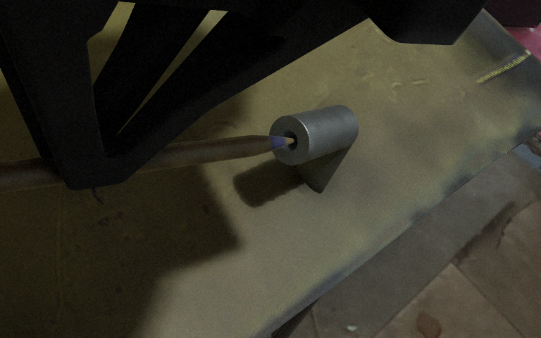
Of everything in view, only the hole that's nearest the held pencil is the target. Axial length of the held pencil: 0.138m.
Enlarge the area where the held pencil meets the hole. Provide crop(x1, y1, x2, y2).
crop(190, 80, 330, 220)
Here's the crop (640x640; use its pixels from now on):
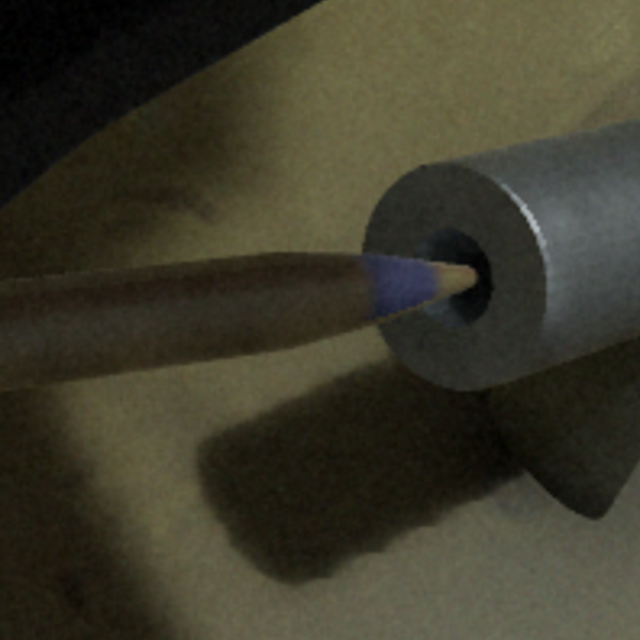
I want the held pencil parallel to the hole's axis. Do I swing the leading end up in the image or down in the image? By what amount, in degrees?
6° up
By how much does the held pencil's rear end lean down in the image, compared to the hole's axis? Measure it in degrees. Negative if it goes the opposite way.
-6
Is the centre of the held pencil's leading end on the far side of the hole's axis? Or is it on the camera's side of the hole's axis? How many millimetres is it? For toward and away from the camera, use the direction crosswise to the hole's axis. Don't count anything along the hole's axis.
4.9 mm to the camera's side
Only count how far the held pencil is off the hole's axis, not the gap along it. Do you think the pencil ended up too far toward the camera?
Yes
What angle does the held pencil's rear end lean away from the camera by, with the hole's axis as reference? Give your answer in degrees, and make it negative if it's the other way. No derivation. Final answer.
8
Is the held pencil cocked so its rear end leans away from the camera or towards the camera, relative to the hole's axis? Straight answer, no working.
Away
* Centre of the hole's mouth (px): [451, 278]
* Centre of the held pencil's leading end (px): [469, 276]
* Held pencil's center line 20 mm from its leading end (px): [269, 302]
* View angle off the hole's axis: 38°
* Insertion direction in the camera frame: [0.62, -0.21, 0.76]
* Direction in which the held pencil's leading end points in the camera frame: [0.74, -0.13, 0.66]
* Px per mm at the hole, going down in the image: 12.6
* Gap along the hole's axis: 4.2 mm
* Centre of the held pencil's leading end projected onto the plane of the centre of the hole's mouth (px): [500, 268]
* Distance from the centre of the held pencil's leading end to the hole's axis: 4.9 mm
